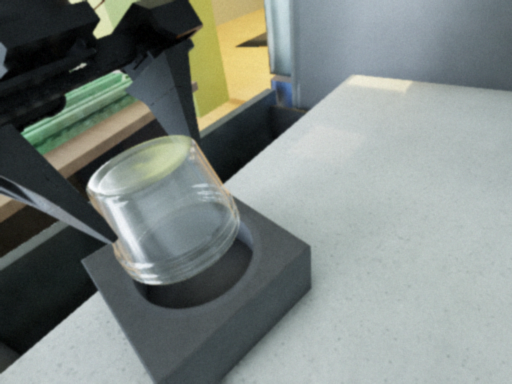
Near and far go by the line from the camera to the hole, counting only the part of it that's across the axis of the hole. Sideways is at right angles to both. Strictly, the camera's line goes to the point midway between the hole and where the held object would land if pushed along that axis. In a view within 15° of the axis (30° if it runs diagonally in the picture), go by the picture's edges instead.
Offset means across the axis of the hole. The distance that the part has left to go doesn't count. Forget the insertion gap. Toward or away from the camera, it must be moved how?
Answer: Toward the camera

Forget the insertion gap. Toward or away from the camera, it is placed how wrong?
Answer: Too far away from the camera

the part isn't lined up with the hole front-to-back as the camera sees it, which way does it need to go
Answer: forward, toward the camera

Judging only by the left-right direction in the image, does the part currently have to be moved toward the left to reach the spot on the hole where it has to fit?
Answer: No

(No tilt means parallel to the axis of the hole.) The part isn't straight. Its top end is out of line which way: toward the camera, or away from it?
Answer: away

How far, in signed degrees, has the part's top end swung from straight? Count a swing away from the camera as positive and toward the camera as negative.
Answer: +8°

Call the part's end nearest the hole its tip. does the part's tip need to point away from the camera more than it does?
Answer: yes

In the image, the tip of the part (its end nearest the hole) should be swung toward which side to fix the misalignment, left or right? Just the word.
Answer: left

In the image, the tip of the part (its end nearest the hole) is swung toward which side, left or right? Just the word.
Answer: right
